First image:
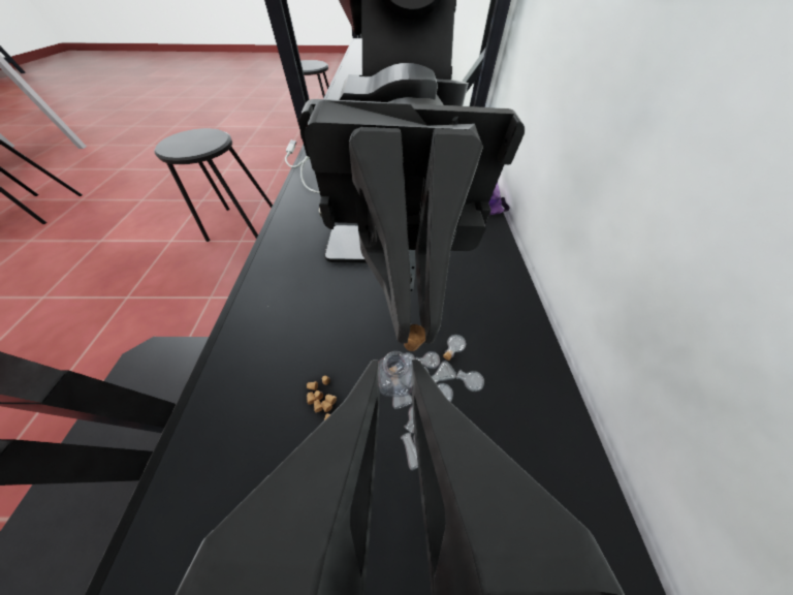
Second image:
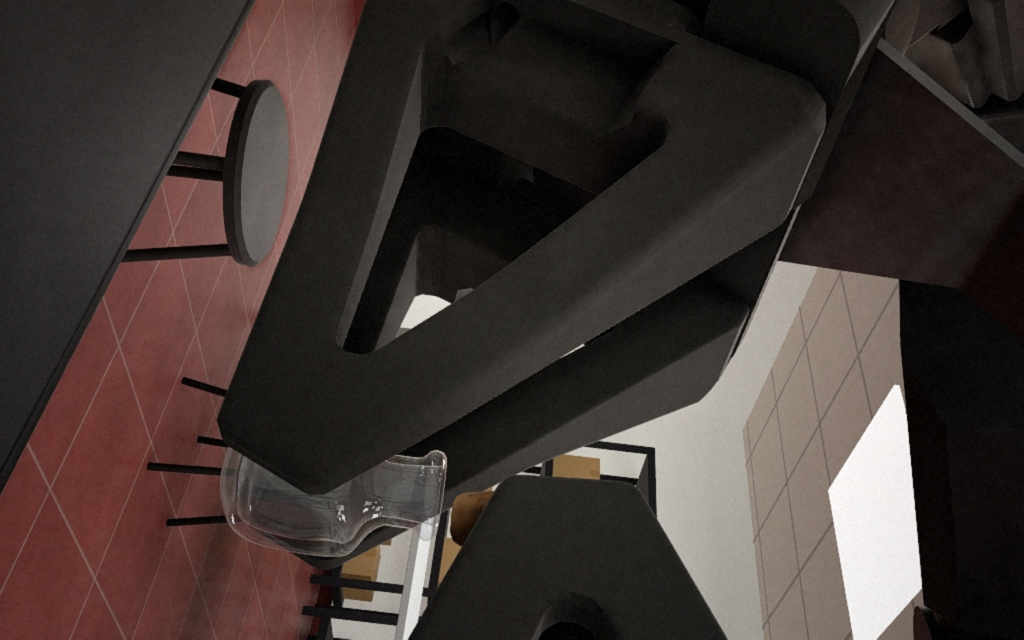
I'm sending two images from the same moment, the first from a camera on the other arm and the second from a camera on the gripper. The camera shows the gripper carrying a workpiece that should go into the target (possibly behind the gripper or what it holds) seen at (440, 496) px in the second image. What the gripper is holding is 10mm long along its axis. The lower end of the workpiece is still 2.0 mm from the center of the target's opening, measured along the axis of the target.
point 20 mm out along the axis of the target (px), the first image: [396, 339]
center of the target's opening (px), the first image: [395, 362]
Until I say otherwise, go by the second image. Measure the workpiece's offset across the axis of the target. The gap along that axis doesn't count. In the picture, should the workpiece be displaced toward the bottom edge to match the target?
No
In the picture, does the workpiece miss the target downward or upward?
It misses downward in the picture.
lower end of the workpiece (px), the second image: [453, 517]
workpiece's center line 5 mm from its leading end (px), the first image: [413, 339]
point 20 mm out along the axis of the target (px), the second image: [609, 516]
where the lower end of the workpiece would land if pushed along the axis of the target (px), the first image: [410, 348]
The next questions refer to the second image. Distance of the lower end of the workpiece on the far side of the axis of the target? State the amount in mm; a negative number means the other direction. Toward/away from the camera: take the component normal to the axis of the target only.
-7.8
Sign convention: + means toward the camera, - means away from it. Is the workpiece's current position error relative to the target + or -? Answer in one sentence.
The error is +.
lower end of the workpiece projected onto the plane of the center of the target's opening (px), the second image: [434, 515]
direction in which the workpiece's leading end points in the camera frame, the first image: [-0.22, 0.66, 0.72]
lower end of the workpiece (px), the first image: [410, 346]
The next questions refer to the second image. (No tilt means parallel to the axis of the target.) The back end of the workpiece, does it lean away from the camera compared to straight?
No
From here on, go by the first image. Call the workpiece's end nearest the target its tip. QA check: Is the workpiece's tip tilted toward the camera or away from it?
The tip is tilted 8° toward the camera.
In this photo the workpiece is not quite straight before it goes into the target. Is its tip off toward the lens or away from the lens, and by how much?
Toward the lens, 8°
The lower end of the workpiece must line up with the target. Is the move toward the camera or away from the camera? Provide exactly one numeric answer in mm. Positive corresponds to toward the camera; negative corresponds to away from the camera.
+6.4
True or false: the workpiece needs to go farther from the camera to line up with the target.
False
